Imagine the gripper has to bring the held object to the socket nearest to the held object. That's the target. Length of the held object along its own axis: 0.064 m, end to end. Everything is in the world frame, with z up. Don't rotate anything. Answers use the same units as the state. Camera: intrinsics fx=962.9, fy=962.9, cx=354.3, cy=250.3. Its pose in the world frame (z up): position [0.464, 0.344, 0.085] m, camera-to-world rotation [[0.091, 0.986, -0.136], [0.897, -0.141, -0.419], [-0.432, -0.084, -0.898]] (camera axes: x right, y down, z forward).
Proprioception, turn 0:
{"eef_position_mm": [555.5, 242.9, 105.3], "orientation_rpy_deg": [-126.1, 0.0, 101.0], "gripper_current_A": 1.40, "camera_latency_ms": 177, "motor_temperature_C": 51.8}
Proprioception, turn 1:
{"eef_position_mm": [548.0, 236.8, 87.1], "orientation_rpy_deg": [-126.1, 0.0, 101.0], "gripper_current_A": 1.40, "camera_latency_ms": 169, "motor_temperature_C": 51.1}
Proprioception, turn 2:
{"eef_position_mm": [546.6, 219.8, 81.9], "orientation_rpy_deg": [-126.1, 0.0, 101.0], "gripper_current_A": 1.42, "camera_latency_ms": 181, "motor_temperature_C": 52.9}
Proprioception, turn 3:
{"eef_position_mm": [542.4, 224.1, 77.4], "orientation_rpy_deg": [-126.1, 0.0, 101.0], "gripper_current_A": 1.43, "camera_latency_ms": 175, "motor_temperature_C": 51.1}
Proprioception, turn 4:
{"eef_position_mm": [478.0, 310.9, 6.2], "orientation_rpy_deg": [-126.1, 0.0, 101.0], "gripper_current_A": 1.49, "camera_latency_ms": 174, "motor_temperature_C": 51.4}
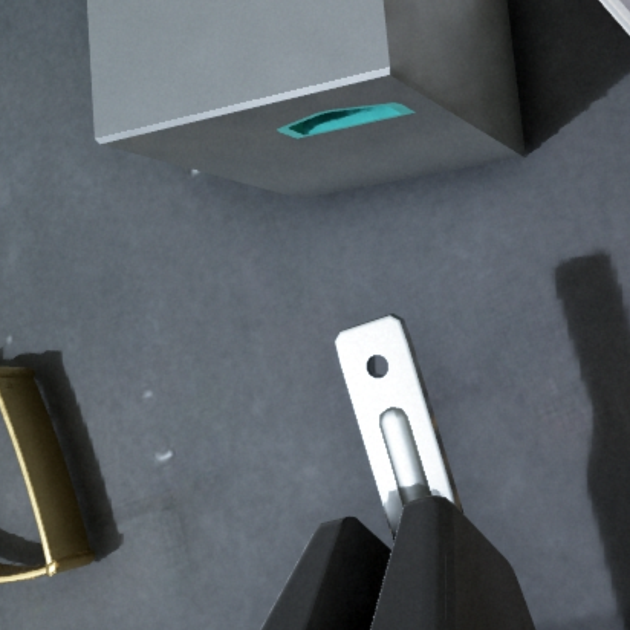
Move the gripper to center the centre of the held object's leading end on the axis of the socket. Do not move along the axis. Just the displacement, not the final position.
[0.0, -1.5, -1.4]
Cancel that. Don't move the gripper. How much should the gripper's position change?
[0.0, 0.0, 0.0]
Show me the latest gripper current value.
1.49 A
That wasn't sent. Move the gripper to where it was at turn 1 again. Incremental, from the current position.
[70.0, -74.1, 80.9]
